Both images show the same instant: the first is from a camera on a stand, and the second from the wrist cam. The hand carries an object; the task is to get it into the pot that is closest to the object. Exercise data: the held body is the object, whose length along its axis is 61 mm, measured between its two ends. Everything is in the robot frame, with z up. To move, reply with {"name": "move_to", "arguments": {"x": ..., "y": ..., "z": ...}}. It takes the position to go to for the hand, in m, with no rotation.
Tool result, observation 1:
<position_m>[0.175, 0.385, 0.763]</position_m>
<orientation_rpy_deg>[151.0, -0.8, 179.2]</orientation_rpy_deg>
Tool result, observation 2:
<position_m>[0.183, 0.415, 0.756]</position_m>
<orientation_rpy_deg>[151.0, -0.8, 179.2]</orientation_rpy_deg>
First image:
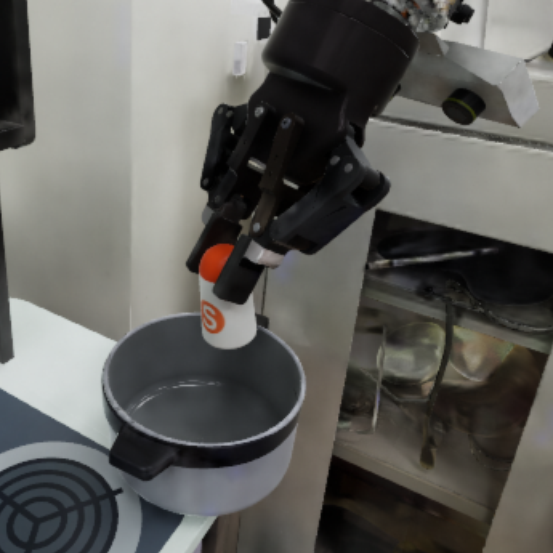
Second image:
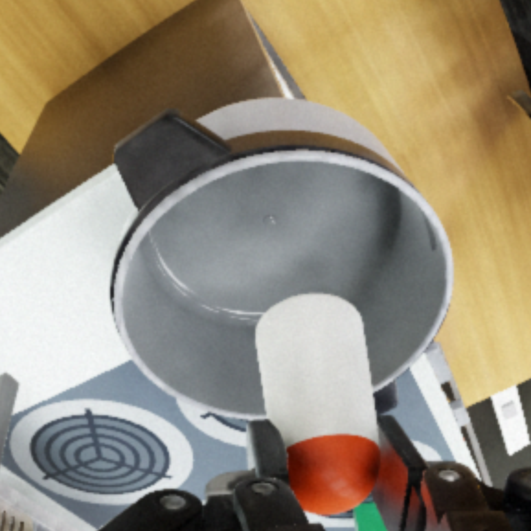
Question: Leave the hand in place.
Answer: {"name": "move_to", "arguments": {"x": 0.183, "y": 0.415, "z": 0.756}}
